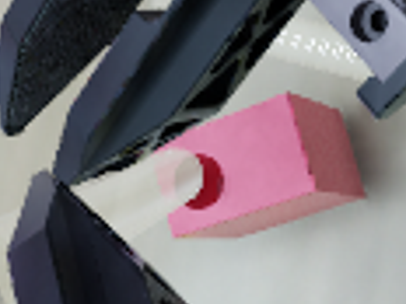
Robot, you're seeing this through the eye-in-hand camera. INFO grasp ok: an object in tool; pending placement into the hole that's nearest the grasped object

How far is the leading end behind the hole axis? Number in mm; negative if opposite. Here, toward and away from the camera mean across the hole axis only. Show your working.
Leading end at [176, 175], hole at [198, 181]
Gap along the axis ≈ 18.2 mm
Pushed straight in, it lands at [205, 179]
Its miss has a component of 6.9 px toward the viewer
Scale that way ≈ 3.11 px/mm
Offset = 6.9 / 3.11 = 2.2 mm
So: -2.2

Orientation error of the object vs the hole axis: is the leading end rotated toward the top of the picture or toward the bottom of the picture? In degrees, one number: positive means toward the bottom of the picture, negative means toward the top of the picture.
-7

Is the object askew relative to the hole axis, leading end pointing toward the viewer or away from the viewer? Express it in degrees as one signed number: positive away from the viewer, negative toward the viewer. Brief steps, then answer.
Leading end at [176, 175]
50 mm back along its center line: [133, 197]
If it were straight, that would be at [73, 163]
The difference has a component of 57.1 px toward the viewer
At about 3.76 px/mm, that's 57.1 / 3.76 = 15.2 mm
Its tail end leans asin(15.2 / 50) = 18° that way, so its leading end points away from the viewer
So: 18

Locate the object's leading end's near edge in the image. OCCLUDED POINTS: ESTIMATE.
[203, 178]

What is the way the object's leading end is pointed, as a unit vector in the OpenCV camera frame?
[0.21, -0.14, 0.97]
